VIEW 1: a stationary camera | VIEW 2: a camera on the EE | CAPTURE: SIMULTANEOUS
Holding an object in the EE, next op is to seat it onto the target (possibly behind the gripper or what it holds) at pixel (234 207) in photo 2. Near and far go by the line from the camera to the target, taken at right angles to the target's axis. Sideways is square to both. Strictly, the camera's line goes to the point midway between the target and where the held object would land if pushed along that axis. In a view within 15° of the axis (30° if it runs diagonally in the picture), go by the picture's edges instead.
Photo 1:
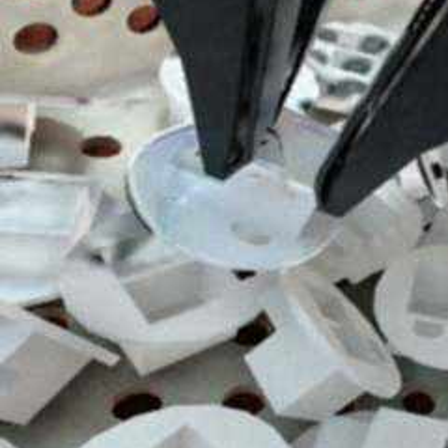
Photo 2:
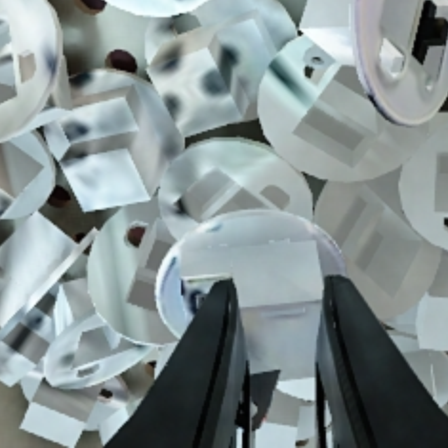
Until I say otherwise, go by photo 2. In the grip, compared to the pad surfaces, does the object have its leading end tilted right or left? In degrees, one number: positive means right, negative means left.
-4
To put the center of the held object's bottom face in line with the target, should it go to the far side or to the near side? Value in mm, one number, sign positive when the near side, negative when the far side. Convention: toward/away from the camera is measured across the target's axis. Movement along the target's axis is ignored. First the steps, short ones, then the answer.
Photo 2: leading end at (252, 280), target at (234, 207)
Photo 1: leading end at (239, 198), target at (180, 267)
Let g be the gap along the axis, d the offset away from photo 2's camera, and s the offset to the right in photo 2
s ≈ 6.8 mm
In photo 2 it looks 11.2 mm out along the axis: 0.64 g + 0.77 d - 0.03 s = 11.2
In photo 1 it looks 12.3 mm out along the axis: 0.63 g - 0.66 d - 0.42 s = 12.3
Solving: g = 21.2 mm, d = -2.8 mm
Final answer: -2.8
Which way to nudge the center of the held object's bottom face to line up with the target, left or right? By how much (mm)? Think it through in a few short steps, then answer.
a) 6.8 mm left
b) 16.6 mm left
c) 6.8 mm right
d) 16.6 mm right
Leading end at (252, 280), target at (234, 207)
Gap along the axis ≈ 21.2 mm
Pushed straight on, it lands at (267, 205)
Its miss has a component of 32.0 px right
Scale that way ≈ 4.72 px/mm
Offset = 32.0 / 4.72 = 6.8 mm
Final answer: a
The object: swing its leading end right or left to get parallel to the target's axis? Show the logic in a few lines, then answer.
Leading end at (252, 280)
20 mm back along its center line: (259, 379)
If it were straight, that would be at (231, 381)
The difference has a component of 26.9 px right
At about 6.8 px/mm, that's 26.9 / 6.8 = 4.0 mm
Its rear end leans asin(4.0 / 20) = 12° that way, so its leading end points left
Final answer: right
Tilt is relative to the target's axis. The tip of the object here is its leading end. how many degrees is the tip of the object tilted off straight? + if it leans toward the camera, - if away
-4°
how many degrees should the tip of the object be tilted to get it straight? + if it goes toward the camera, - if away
+4°
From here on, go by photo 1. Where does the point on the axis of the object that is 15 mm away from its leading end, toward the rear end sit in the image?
(272, 145)
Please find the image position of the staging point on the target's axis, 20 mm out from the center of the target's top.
(190, 195)
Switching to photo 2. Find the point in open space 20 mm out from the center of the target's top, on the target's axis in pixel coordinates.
(214, 277)
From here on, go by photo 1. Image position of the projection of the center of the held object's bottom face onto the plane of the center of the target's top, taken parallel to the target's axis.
(225, 272)
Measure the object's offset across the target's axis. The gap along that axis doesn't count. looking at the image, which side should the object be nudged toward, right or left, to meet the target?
left
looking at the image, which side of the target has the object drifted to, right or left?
right
